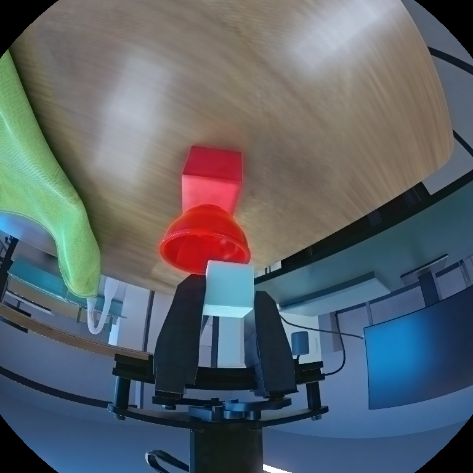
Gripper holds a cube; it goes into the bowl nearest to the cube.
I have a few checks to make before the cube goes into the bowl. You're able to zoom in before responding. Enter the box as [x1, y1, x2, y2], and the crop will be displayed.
[110, 140, 320, 350]
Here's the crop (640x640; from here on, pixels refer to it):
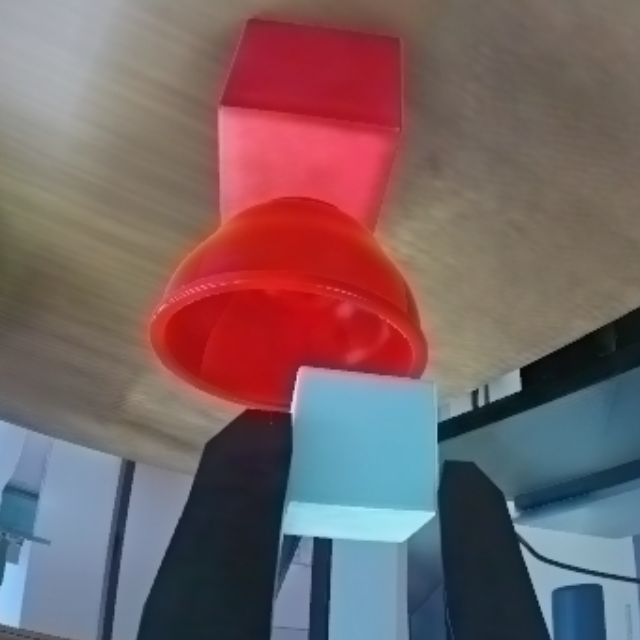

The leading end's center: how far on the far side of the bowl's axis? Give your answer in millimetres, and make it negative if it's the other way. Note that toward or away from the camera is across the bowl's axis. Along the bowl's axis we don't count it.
9

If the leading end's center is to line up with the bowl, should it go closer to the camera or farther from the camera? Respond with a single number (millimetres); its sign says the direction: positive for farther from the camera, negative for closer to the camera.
-9

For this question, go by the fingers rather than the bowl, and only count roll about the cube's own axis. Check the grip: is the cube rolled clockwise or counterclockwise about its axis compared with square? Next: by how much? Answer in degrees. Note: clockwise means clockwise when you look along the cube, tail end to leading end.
2° clockwise

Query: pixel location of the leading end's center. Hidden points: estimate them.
[357, 400]

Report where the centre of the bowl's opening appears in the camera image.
[287, 360]

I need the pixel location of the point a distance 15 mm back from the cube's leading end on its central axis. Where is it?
[354, 479]

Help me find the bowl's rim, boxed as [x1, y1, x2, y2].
[163, 290, 413, 409]

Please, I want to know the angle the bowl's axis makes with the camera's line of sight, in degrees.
63

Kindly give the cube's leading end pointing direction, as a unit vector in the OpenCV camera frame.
[0.01, -0.83, 0.56]

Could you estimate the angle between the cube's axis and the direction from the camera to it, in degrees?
65

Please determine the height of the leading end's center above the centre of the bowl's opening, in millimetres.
2

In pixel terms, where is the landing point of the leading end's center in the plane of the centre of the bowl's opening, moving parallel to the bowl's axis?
[357, 389]

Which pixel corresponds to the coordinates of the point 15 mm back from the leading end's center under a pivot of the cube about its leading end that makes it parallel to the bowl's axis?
[354, 480]
